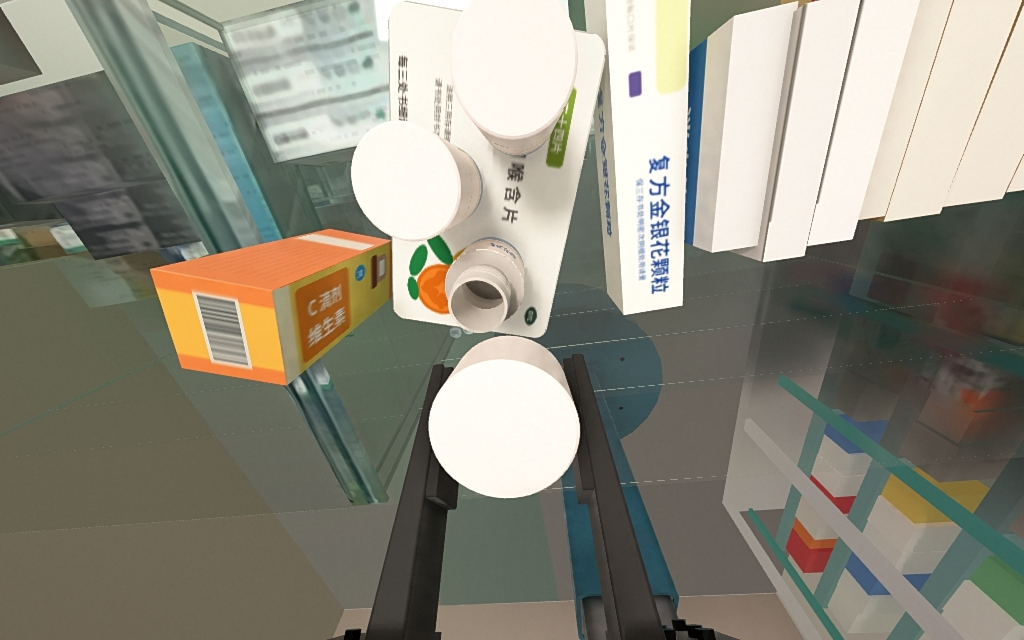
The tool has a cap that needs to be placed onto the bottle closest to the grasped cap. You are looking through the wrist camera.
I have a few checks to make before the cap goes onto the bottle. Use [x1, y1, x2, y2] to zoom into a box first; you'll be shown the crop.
[360, 200, 640, 480]
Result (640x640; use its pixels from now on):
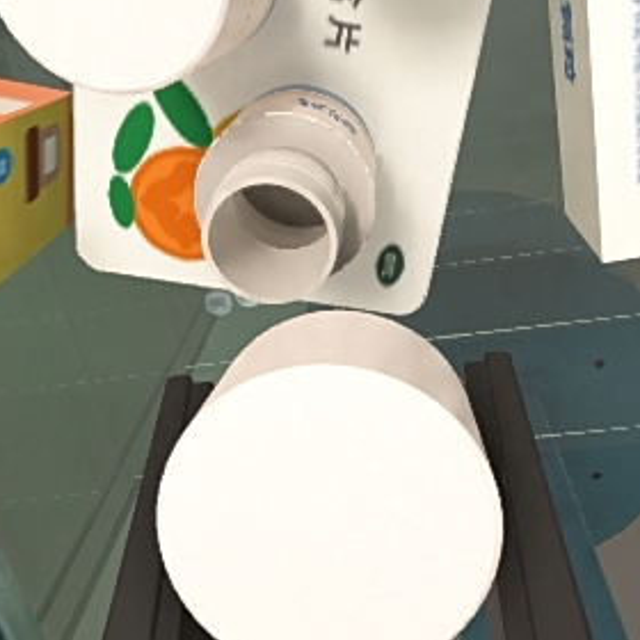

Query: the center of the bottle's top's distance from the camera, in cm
13.2 cm

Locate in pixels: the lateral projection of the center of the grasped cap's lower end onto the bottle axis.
[233, 334]

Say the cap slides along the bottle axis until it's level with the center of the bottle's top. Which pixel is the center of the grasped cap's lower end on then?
[349, 326]

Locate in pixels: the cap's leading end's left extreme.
[212, 409]

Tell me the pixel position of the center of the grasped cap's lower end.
[341, 438]

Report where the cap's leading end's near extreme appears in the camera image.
[371, 313]

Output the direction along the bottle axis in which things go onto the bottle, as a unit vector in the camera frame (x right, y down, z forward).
[0.04, -0.41, 0.91]

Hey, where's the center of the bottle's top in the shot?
[269, 243]

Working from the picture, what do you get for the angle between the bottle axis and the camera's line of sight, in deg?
23°

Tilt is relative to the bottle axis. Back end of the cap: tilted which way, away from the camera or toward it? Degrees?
Toward the camera, 13°

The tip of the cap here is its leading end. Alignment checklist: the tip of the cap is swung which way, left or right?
right

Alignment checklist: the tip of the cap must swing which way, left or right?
left

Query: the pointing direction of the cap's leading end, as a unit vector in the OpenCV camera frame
[0.05, -0.19, 0.98]

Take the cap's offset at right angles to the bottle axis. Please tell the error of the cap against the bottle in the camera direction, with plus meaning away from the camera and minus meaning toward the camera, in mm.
+14.2 mm
